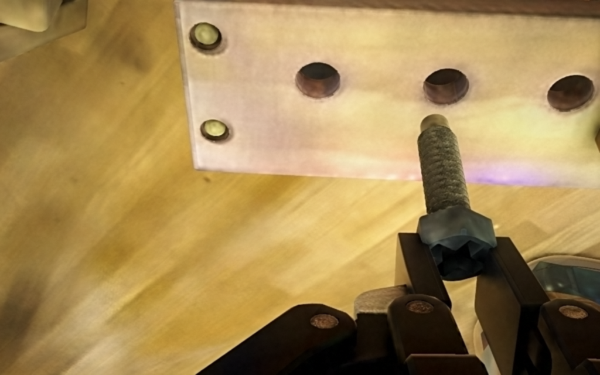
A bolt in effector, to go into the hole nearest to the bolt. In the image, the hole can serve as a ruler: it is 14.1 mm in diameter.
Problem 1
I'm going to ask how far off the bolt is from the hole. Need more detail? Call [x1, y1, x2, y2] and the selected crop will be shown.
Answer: [340, 50, 540, 250]
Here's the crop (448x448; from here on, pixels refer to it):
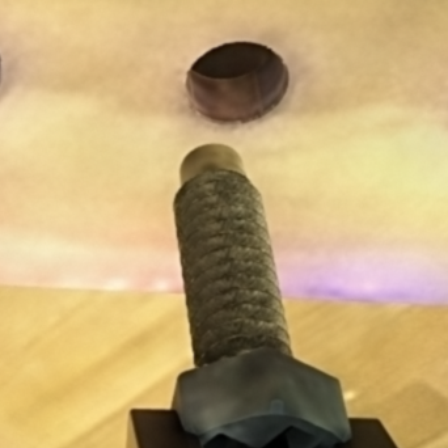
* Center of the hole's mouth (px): [235, 84]
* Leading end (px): [210, 165]
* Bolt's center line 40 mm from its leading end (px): [247, 393]
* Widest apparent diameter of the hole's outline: 102 px
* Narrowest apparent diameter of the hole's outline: 78 px
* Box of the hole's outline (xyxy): [185, 43, 286, 122]
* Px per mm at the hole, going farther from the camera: 5.5
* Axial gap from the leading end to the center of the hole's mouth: 19.5 mm
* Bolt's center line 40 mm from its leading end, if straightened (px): [245, 391]
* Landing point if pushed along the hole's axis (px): [197, 76]
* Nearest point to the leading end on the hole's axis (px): [252, 173]
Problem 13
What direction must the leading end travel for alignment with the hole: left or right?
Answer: Right
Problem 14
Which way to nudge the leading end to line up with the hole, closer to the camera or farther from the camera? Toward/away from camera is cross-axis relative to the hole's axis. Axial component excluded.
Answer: Farther
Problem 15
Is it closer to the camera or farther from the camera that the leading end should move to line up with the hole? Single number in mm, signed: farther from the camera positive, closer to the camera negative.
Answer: 2.7
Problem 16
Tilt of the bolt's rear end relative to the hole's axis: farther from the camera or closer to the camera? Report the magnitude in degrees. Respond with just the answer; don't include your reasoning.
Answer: Farther, 1 deg
